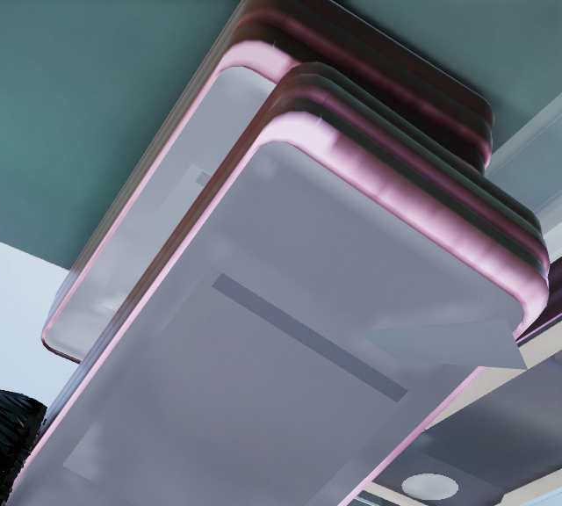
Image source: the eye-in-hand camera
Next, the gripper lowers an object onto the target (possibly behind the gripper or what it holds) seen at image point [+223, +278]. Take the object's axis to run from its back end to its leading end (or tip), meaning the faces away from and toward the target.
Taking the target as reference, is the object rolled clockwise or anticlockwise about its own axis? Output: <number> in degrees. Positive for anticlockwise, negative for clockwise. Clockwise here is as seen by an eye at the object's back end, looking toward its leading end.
-1

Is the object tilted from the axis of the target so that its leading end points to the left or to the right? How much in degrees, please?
2 deg left

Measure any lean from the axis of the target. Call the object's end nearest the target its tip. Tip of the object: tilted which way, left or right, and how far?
2° to the left

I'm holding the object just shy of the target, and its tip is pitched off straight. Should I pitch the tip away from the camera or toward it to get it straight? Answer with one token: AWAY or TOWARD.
TOWARD

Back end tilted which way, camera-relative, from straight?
Toward the camera.

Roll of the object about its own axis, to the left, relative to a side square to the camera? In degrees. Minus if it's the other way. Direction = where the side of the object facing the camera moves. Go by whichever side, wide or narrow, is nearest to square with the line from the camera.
-32

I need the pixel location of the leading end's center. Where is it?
(245, 364)

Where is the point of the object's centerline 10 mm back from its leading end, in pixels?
(243, 395)

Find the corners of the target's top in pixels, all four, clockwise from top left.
(245, 29), (500, 191), (210, 420), (27, 339)

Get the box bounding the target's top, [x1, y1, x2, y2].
[27, 29, 500, 420]

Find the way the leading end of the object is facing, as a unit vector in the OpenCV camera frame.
[0.06, -0.41, 0.91]

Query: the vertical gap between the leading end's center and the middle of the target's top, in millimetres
20.8

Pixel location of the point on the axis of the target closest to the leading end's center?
(208, 358)

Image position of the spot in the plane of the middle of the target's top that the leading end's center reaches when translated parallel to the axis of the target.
(256, 283)

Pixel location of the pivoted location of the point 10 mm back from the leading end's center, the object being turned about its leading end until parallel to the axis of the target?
(239, 409)
